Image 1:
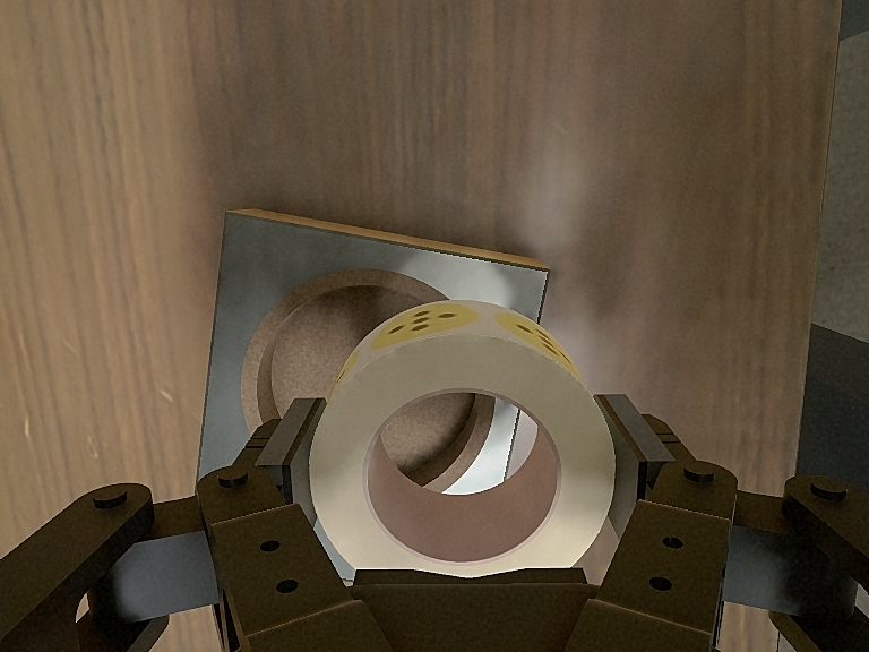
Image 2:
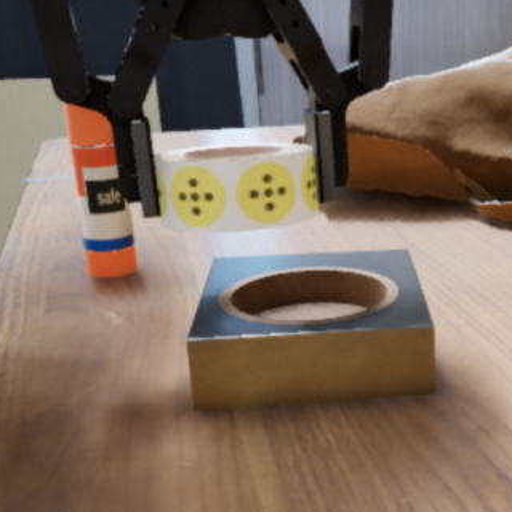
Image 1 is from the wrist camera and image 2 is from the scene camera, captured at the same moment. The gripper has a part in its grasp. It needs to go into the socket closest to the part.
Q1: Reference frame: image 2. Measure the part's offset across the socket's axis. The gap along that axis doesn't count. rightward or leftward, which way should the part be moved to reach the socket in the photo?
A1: rightward
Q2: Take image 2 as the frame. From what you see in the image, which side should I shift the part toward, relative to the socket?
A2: The right
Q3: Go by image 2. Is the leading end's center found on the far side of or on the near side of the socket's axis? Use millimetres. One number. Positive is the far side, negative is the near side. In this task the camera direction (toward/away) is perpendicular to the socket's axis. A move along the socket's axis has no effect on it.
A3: -8.0
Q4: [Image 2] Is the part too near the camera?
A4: Yes
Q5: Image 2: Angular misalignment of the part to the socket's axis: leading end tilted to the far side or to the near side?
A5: near side
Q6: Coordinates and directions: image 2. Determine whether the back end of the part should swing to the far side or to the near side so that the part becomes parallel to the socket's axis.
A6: near side
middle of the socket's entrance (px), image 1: [367, 395]
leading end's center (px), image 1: [458, 423]
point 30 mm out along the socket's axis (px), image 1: [353, 430]
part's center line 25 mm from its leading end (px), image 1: [461, 474]
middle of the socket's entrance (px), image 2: [309, 293]
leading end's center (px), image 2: [241, 218]
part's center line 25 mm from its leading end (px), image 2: [234, 157]
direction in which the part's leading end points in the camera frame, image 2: [0.04, 0.96, 0.26]
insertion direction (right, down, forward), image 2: [0.00, 0.94, 0.34]
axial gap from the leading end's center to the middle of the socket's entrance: 37.4 mm
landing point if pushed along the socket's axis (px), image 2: [248, 303]
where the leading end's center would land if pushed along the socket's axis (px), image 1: [456, 381]
